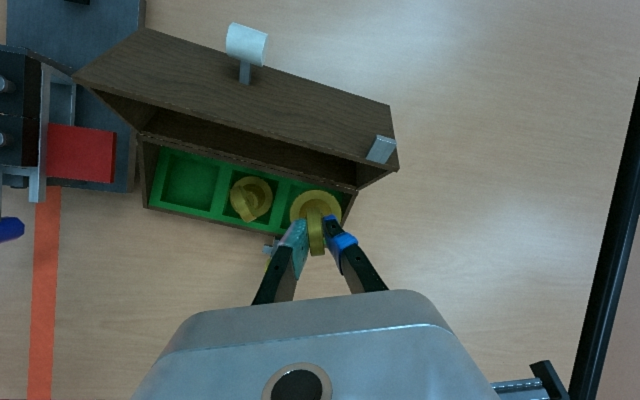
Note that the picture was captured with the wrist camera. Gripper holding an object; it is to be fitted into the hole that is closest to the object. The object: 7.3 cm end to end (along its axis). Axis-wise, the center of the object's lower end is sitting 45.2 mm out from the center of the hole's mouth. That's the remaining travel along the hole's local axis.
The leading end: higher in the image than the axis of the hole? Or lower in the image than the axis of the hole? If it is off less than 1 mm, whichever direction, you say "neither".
higher

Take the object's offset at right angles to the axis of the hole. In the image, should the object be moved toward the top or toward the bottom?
Bottom

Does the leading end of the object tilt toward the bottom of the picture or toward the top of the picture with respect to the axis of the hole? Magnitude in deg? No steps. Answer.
1° up

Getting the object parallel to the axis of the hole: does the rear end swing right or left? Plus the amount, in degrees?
7° right

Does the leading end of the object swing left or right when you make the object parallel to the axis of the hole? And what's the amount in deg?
7° left

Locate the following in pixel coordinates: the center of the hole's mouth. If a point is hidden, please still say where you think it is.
(307, 211)

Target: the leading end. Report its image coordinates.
(315, 213)

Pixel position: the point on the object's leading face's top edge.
(315, 188)

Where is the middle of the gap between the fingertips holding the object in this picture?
(314, 219)

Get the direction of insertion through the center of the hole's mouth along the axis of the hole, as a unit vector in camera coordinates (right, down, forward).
[-0.14, -0.11, 0.98]

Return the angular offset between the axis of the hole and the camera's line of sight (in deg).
10

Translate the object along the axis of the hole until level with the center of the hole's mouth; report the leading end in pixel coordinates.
(309, 206)
